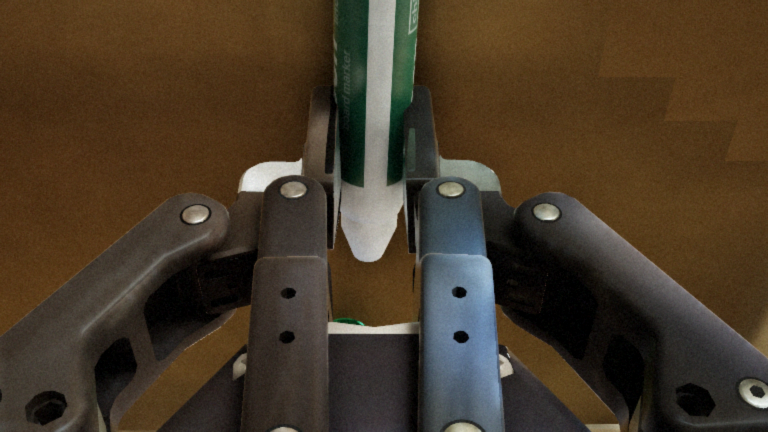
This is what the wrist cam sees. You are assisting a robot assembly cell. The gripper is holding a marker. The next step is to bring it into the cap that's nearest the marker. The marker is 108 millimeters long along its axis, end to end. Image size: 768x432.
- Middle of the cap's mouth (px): [344, 337]
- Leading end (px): [367, 251]
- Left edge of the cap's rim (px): [319, 337]
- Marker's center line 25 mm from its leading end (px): [370, 176]
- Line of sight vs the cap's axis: 43 deg
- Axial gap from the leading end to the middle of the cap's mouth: 36 mm
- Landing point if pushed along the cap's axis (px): [365, 343]

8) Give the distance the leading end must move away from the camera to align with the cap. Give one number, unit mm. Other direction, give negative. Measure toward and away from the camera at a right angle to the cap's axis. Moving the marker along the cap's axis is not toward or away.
3

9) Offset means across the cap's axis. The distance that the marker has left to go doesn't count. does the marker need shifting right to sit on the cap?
no

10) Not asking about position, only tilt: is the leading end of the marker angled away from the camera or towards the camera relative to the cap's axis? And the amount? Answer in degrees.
1 deg away
